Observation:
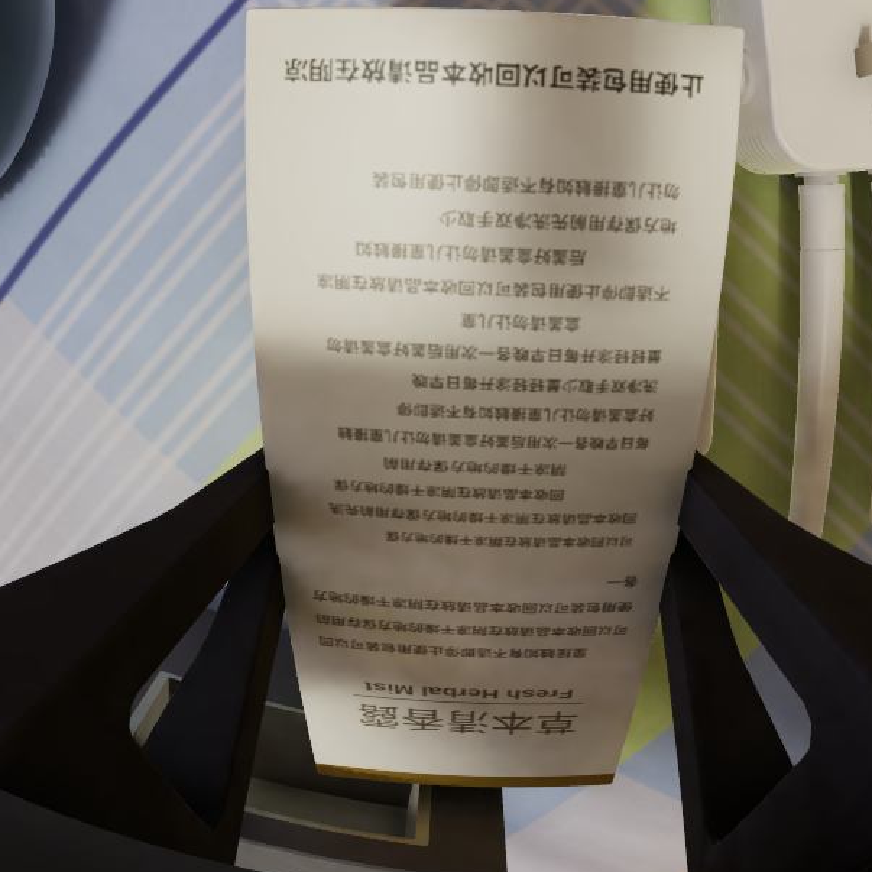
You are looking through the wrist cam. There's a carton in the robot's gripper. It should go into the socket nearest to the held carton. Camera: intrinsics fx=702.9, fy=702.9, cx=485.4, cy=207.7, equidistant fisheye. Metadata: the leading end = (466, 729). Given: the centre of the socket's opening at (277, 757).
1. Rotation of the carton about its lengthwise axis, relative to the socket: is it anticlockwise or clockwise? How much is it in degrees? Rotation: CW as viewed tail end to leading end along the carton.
0°
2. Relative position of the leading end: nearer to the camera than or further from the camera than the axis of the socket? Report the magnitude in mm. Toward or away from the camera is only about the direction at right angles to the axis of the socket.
11.1 mm further
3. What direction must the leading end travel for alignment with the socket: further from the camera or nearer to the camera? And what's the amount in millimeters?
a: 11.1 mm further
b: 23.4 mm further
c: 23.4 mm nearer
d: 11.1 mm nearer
d
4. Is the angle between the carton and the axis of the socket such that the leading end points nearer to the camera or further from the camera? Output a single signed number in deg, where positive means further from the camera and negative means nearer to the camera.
11
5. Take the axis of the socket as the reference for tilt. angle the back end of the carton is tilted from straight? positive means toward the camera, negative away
+11°
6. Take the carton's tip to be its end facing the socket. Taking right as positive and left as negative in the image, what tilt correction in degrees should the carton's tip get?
-8°
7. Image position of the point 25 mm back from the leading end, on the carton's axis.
(469, 660)
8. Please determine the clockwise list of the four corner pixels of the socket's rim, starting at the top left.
(168, 677), (423, 735), (415, 839), (114, 764)
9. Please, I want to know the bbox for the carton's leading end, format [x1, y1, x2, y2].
[317, 668, 612, 785]
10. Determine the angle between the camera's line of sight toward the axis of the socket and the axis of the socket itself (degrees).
43
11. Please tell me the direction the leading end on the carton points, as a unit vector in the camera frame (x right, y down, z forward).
[-0.04, 0.98, 0.20]
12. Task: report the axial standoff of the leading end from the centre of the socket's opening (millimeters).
8.8
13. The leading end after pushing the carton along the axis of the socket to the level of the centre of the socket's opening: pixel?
(459, 755)
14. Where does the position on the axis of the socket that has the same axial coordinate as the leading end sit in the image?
(278, 730)
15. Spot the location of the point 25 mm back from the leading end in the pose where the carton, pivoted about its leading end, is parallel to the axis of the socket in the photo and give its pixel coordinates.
(487, 646)
